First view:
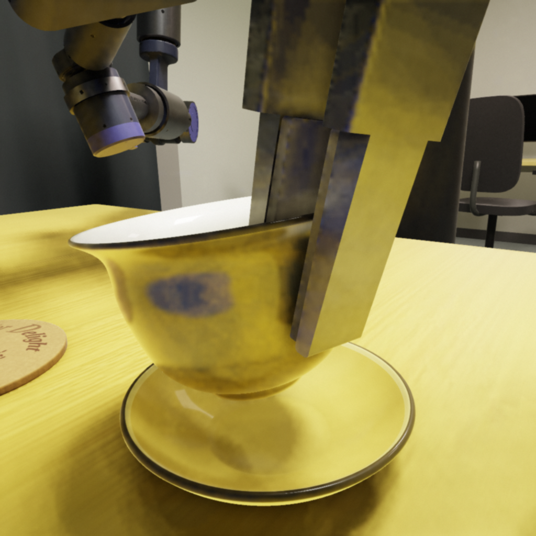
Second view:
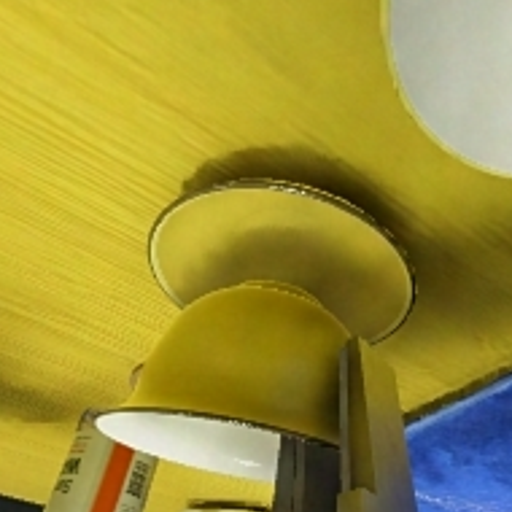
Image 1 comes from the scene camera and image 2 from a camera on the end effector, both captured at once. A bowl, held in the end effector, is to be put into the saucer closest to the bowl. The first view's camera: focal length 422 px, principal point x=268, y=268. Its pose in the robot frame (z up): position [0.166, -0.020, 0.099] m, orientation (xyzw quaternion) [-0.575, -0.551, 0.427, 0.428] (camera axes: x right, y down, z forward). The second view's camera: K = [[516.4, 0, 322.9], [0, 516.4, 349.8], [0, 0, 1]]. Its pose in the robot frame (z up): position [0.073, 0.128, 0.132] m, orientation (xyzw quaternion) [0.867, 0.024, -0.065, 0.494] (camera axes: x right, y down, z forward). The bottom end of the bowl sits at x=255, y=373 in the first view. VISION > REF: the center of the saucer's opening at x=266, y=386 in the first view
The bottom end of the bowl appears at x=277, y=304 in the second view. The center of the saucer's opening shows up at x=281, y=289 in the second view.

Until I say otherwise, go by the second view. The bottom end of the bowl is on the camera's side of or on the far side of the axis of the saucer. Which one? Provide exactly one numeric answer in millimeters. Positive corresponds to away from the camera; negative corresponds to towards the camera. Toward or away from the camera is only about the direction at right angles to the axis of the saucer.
+3.8

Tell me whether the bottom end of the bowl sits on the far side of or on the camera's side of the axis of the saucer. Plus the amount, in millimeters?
Far side, 3.8 mm

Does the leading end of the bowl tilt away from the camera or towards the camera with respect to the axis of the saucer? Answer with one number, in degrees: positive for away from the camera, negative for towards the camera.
-8

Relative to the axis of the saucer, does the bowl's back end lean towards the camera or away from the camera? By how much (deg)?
Away, 8°
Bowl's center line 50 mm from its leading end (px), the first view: x=230, y=227
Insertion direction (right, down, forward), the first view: [0.02, 0.96, 0.27]
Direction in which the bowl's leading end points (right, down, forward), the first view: [0.15, 0.96, 0.23]
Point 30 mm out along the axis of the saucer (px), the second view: x=264, y=361
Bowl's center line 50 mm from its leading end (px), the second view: x=245, y=440
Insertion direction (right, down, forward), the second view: [0.14, -0.85, 0.50]
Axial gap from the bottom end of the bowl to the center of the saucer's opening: 4.3 mm
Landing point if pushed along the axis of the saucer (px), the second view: x=280, y=295
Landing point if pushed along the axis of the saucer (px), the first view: x=255, y=385
